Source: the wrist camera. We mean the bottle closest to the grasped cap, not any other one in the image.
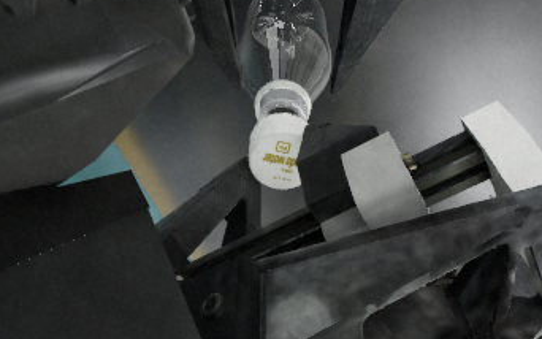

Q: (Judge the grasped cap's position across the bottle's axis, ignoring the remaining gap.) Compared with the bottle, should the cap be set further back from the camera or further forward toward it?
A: Further back
